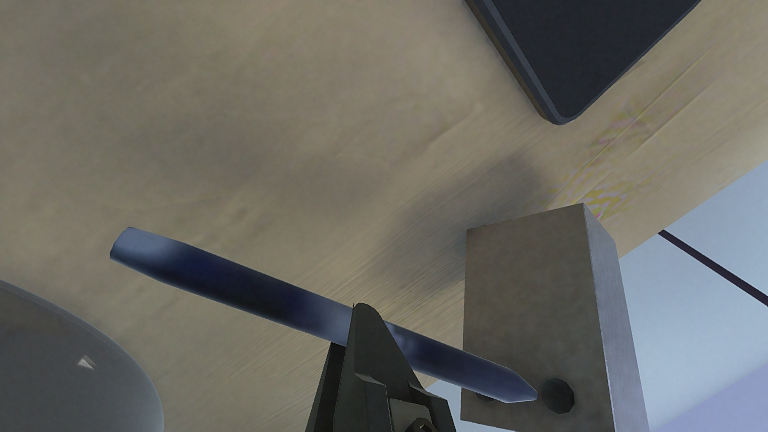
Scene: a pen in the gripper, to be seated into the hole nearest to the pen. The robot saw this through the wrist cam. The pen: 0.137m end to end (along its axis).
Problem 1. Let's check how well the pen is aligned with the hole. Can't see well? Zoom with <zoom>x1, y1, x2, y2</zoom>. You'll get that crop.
<zoom>450, 272, 610, 432</zoom>
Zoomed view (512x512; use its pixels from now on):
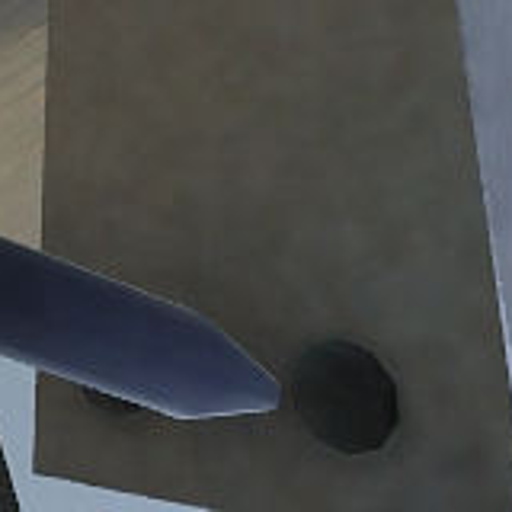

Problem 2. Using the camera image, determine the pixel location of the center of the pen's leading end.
[269, 393]

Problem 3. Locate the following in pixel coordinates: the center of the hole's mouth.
[343, 395]

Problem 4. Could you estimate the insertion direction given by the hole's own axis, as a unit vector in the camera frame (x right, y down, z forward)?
[0.69, 0.41, 0.59]

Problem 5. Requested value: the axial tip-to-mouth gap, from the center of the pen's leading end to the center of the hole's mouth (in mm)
16.7

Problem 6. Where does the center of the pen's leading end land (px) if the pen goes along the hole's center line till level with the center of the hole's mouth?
[328, 406]

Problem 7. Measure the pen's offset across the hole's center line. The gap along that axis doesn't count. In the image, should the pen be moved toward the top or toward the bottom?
Top

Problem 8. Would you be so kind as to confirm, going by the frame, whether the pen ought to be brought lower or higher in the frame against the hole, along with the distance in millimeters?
Higher, 1.6 mm

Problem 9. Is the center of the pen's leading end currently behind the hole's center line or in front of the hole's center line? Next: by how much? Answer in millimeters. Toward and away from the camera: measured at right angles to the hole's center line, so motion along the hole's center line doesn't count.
1.7 mm behind

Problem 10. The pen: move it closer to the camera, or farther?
Closer

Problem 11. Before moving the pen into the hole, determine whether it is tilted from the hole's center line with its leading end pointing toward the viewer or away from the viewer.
Toward

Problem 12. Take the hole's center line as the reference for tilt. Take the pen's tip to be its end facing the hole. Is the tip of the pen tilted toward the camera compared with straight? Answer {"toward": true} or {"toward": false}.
{"toward": true}

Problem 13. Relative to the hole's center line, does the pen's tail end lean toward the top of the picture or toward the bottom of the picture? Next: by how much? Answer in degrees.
5.4° up
